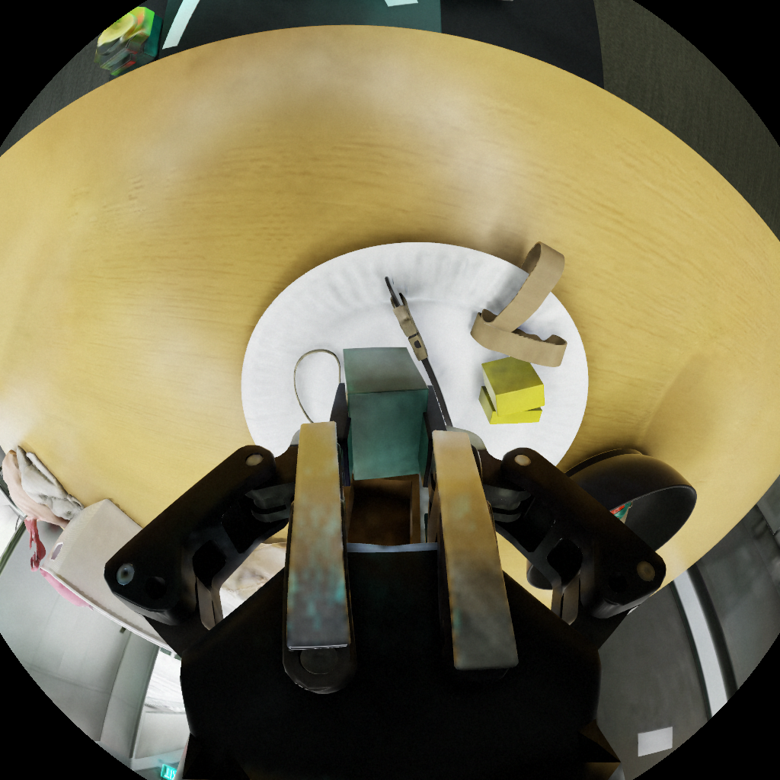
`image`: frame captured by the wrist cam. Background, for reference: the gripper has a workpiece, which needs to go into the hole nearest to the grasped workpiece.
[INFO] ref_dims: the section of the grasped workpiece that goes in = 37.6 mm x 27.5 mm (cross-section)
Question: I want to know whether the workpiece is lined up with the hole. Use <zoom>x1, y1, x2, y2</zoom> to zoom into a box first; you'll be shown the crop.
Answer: <zoom>220, 330, 560, 670</zoom>
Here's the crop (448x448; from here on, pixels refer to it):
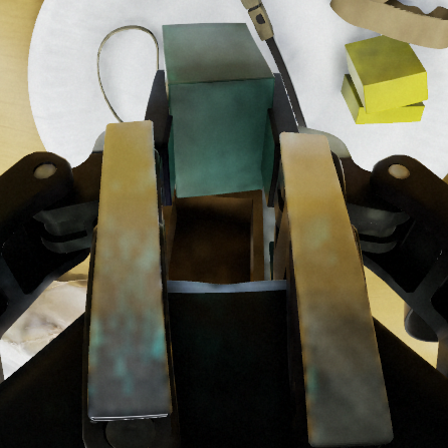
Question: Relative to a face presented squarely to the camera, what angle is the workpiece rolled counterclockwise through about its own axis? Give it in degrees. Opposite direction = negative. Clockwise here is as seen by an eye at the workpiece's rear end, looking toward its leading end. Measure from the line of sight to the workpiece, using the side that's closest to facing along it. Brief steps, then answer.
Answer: Across its leading end, its midline runs from (171, 160) to (251, 153)
Square to the camera, that would run from (171, 156) to (252, 157)
So it's rolled about 8° counterclockwise
Answer: 8
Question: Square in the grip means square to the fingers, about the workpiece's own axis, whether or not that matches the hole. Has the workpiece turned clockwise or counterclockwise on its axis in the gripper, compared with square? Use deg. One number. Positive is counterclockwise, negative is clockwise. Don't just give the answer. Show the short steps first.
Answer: Across its leading end, its midline runs from (171, 160) to (251, 153)
Square in the fingers, that would run from (171, 156) to (252, 157)
So it's rolled about 8° counterclockwise
Answer: 8
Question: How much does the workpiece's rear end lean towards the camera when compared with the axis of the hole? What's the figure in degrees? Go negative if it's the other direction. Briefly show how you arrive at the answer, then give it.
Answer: If it were straight, the workpiece would be seen about 46° from end-on
It's seen about 50° from end-on
Its rear end leans 50 - 46 = 4° away from the camera, so its leading end points towards the camera
Answer: -4
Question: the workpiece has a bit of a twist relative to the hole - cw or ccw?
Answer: ccw
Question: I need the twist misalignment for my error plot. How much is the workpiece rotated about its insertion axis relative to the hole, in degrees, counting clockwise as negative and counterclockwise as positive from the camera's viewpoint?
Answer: 12°
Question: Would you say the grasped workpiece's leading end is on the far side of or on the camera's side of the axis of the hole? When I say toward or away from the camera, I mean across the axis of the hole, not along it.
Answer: far side
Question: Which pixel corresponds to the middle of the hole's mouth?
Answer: (209, 240)
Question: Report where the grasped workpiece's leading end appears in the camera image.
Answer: (211, 157)
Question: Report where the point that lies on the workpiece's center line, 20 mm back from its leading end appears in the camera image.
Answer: (212, 107)
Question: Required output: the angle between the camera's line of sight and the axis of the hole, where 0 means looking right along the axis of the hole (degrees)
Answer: 34
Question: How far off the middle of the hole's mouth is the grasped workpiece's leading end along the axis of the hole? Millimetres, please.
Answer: 16.5 mm
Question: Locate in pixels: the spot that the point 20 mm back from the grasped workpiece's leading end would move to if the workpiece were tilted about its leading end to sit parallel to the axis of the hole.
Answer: (211, 110)
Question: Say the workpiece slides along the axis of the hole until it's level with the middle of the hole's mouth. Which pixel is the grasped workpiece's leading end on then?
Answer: (211, 189)
